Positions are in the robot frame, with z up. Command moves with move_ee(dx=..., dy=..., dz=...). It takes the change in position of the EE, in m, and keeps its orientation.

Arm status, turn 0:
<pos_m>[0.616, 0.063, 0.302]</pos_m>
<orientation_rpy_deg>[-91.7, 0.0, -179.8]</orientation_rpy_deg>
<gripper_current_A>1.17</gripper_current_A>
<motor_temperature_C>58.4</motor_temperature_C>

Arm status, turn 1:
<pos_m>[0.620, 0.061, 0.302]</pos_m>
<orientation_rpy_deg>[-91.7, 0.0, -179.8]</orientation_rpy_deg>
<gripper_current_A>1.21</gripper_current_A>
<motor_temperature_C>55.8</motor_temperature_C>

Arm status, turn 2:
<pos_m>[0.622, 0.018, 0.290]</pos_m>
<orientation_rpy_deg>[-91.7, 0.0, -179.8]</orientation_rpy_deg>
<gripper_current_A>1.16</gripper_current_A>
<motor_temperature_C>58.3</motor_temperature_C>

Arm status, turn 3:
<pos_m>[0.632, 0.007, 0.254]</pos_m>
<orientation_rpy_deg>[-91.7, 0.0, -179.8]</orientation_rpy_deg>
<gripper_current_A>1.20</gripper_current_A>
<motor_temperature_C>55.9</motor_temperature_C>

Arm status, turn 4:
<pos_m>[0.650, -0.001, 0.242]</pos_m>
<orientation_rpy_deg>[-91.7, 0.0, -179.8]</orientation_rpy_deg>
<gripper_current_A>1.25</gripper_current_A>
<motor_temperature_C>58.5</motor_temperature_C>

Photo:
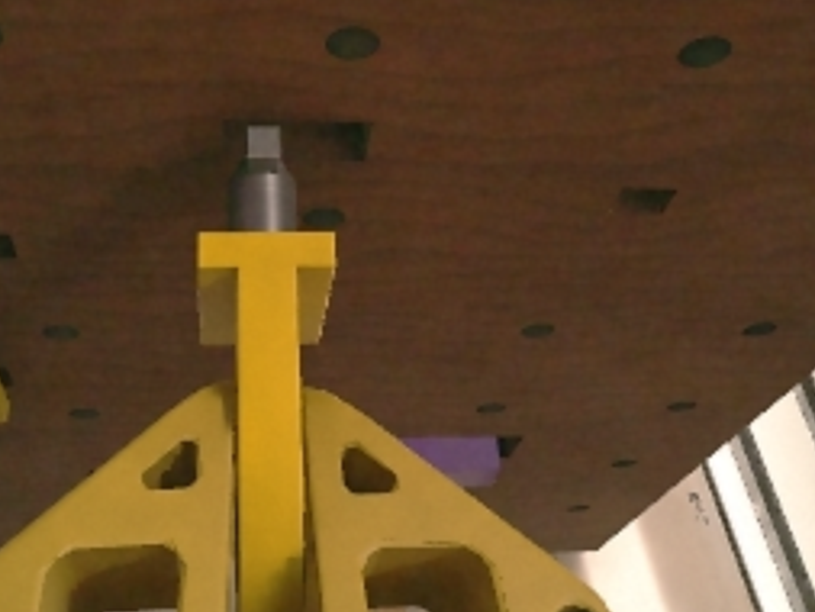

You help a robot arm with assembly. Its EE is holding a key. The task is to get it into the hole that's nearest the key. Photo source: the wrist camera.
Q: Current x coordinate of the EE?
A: 0.650 m
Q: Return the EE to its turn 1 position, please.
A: move_ee(dx=-0.030, dy=0.062, dz=0.060)
